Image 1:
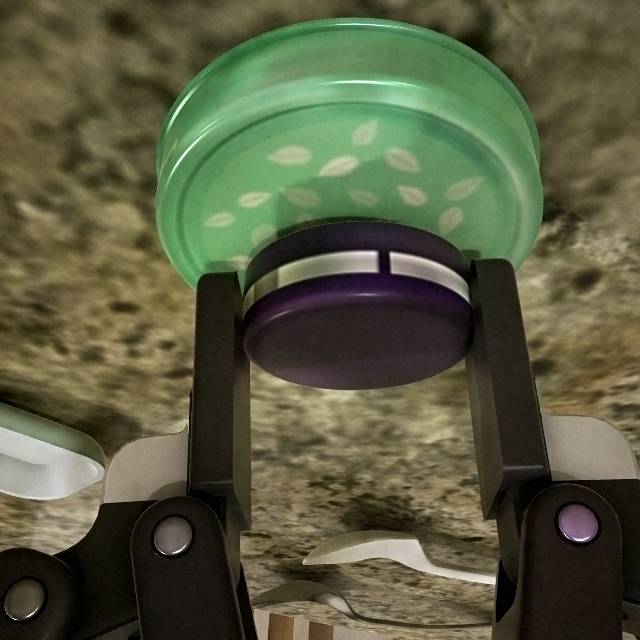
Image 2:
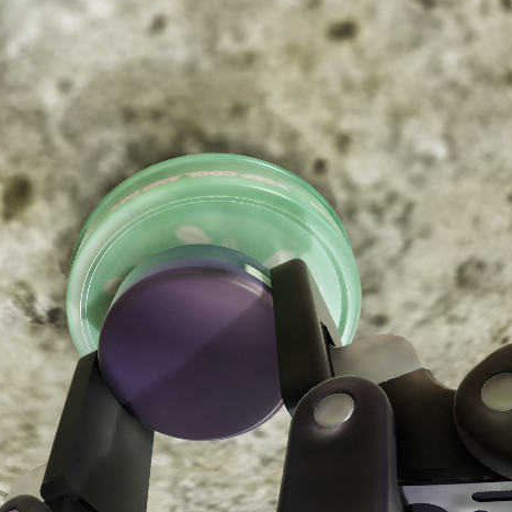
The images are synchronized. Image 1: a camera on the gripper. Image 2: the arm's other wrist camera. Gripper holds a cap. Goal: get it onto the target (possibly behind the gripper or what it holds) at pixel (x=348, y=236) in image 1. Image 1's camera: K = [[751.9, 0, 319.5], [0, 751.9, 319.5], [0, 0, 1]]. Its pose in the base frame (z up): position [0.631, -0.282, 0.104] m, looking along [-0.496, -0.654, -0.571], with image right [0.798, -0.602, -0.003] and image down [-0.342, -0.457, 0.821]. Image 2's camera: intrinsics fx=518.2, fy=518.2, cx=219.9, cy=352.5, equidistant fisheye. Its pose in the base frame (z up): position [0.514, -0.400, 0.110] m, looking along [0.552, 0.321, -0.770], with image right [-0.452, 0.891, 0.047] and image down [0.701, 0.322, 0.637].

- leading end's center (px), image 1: (356, 280)
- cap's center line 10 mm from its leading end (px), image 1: (358, 332)
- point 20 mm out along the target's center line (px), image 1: (350, 329)
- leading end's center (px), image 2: (202, 331)
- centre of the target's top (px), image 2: (214, 320)
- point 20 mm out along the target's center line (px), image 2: (218, 380)
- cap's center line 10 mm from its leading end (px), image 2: (199, 356)
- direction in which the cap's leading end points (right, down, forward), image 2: [0.03, -0.53, 0.85]
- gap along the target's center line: 7 mm
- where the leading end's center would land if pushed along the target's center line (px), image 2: (201, 311)
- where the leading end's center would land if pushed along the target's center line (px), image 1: (355, 249)
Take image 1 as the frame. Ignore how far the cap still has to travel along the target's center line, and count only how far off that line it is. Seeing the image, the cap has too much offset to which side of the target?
The right
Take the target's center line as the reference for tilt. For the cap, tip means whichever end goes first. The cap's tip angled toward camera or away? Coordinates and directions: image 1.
toward
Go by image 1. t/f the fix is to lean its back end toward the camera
true
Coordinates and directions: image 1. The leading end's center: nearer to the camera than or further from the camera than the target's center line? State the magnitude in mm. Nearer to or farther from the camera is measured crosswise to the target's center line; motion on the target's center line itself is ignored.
further, 4 mm
